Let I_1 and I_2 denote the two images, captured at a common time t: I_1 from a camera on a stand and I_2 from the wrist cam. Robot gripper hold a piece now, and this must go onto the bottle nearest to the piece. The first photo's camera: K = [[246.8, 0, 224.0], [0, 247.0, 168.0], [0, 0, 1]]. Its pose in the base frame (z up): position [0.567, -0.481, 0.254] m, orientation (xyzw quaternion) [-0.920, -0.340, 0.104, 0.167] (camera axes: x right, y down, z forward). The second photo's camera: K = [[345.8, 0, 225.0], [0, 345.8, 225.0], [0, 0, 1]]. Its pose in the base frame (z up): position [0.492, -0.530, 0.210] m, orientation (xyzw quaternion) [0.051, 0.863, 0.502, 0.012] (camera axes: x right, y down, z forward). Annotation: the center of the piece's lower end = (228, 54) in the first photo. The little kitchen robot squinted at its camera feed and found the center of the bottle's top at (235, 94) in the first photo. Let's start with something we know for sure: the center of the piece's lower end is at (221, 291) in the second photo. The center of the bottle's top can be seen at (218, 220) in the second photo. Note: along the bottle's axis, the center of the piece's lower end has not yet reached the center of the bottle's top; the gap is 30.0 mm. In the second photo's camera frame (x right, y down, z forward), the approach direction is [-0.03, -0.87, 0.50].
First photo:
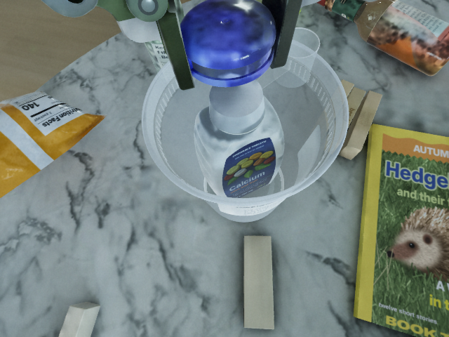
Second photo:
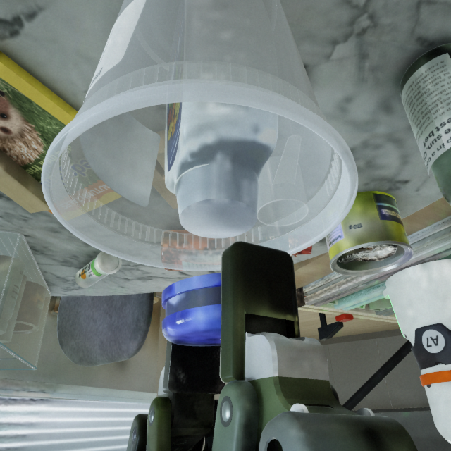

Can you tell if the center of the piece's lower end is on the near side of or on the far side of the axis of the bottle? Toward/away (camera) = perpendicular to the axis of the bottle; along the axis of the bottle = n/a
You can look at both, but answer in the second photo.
Near side
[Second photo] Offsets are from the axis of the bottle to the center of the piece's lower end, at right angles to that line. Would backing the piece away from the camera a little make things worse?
No
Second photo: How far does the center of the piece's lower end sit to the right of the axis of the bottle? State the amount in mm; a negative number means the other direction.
0
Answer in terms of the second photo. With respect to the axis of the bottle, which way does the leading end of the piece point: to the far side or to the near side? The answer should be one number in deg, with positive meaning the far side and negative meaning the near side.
-3
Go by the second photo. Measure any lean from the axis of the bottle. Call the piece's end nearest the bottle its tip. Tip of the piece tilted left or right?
Left
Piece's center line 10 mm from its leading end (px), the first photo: (227, 33)
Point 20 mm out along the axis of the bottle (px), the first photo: (234, 67)
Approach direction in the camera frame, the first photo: [0.08, 0.38, 0.92]
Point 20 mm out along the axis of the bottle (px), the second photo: (219, 267)
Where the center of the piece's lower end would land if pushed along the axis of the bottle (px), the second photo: (219, 216)
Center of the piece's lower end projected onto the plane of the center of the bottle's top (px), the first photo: (231, 97)
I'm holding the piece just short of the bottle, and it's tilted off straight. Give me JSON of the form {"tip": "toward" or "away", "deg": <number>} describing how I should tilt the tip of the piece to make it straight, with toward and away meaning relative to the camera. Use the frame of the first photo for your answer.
{"tip": "away", "deg": 4}
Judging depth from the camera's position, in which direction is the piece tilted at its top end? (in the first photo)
Away from the camera's position
